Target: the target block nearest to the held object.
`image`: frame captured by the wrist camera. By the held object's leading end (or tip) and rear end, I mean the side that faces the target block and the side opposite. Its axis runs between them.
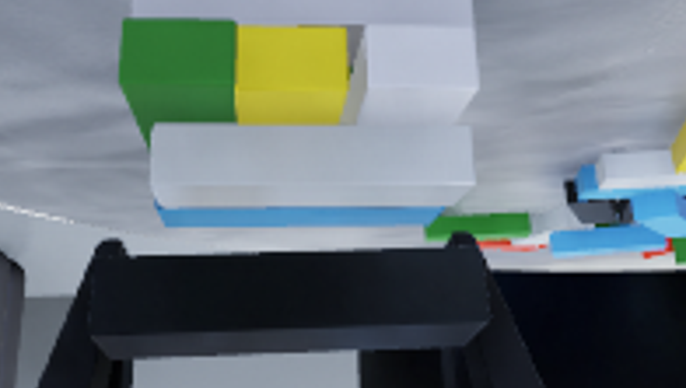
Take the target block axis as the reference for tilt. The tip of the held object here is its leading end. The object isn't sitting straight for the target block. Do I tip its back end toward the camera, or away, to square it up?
Away
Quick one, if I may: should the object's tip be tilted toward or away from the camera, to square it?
Toward
